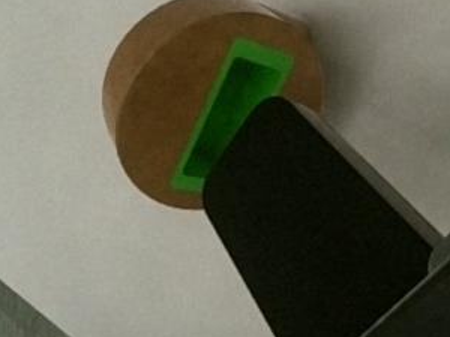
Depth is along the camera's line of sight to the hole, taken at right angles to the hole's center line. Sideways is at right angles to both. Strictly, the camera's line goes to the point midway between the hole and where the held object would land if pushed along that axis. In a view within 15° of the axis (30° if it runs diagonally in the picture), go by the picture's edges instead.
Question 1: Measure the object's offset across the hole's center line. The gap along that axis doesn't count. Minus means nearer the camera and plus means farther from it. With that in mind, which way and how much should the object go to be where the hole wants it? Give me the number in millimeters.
+5 mm
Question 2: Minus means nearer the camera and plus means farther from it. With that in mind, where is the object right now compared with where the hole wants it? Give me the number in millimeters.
-5 mm
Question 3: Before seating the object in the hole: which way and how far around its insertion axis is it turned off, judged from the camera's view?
clockwise 8°
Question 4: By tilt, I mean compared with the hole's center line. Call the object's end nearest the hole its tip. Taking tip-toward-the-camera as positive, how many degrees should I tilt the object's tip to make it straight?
-6 degrees
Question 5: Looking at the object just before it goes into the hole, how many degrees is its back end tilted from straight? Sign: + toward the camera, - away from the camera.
-6°
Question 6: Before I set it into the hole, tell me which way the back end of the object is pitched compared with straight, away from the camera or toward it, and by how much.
Away from the camera by 6°
